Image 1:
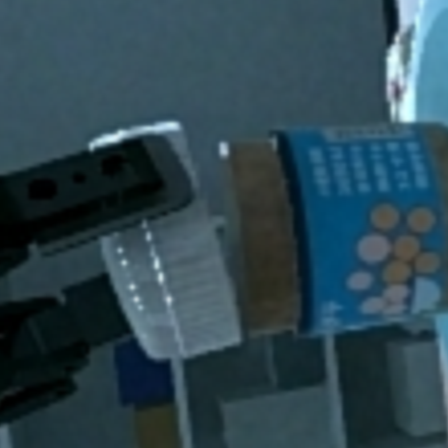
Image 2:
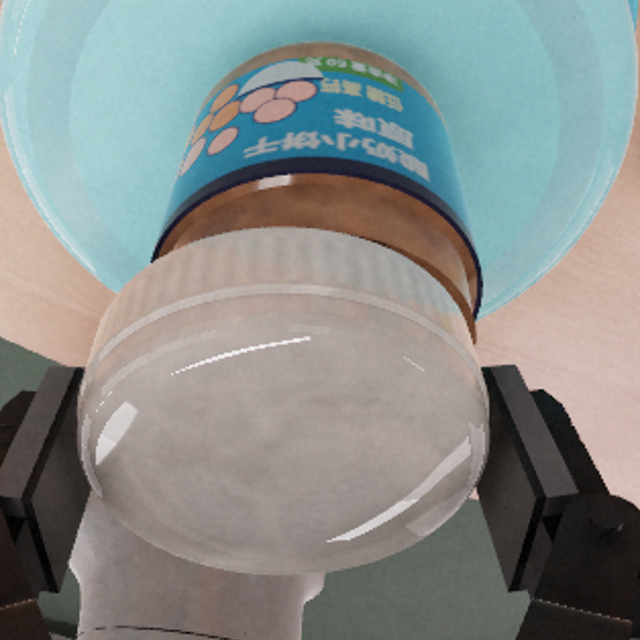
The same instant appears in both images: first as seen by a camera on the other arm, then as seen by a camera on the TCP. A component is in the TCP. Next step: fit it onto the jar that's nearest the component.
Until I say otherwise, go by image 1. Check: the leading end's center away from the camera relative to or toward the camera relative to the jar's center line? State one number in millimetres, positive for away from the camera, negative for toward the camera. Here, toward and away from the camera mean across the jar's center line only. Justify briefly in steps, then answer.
Image 1: leading end at (210, 233), jar at (234, 239)
Image 2: leading end at (283, 381), jar at (313, 354)
Let g be the gap along the axis, d the offset away from image 1's camera, and s the offset downward in image 1
s ≈ -2.8 mm
In image 1 it looks 6.1 mm out along the axis: 1.0 g + 0.06 d = 6.1
In image 2 it looks -5.3 mm across the axis (right is positive): 0.9 d + 0.43 s = -5.3
Solving: g = 6.4 mm, d = -4.6 mm
Final answer: -4.6
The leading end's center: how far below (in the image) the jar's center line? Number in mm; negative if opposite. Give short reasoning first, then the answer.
Leading end at (210, 233), jar at (234, 239)
Gap along the axis ≈ 6.5 mm
Pushed straight on, it lands at (234, 230)
Its miss has a component of 9.0 px up in the image
Scale that way ≈ 3.18 px/mm
Offset = 9.0 / 3.18 = 2.8 mm
Final answer: -2.8
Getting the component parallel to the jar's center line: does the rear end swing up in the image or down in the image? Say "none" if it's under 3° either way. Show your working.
Leading end at (210, 233)
20 mm back along its center line: (134, 249)
If it were straight, that would be at (132, 241)
The difference has a component of 8.9 px down in the image
At about 3.36 px/mm, that's 8.9 / 3.36 = 2.6 mm
Its rear end leans asin(2.6 / 20) = 7° that way, so its leading end points up in the image
Final answer: up
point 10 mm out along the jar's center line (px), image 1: (197, 243)
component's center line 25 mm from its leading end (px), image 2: (283, 489)
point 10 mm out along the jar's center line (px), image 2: (311, 395)
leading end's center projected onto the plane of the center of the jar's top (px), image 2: (285, 355)
